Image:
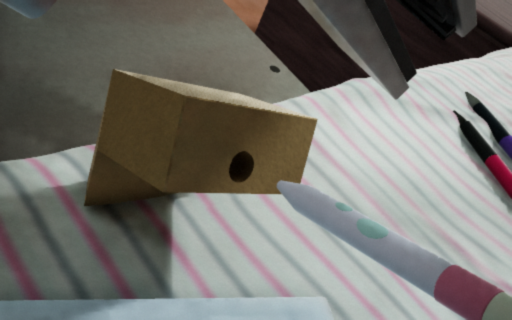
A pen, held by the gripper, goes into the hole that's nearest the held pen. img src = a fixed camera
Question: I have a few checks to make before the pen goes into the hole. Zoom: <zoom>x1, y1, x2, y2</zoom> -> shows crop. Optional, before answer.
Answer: <zoom>180, 70, 390, 280</zoom>
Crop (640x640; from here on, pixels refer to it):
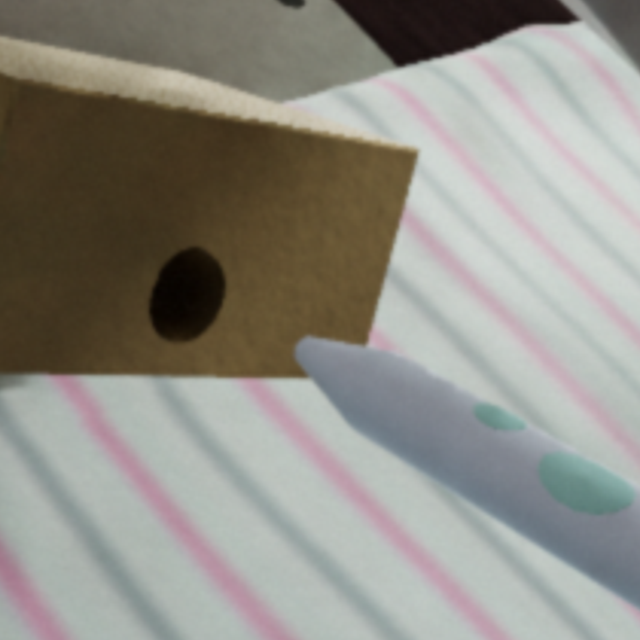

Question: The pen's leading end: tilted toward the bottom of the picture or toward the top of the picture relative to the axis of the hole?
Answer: Up

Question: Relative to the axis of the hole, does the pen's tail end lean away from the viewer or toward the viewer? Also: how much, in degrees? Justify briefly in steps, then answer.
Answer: Leading end at (305, 350)
30 mm back along its center line: (509, 469)
If it were straight, that would be at (528, 456)
The difference has a component of 11.1 px toward the viewer
At about 6.08 px/mm, that's 11.1 / 6.08 = 1.8 mm
Its tail end leans asin(1.8 / 30) = 3° that way, so its leading end points away from the viewer
Final answer: Toward, 3°
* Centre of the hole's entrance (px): (188, 295)
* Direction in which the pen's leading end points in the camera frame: [-0.58, -0.33, 0.75]

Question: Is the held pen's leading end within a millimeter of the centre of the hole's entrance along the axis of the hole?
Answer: No
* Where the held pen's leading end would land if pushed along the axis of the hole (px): (185, 292)
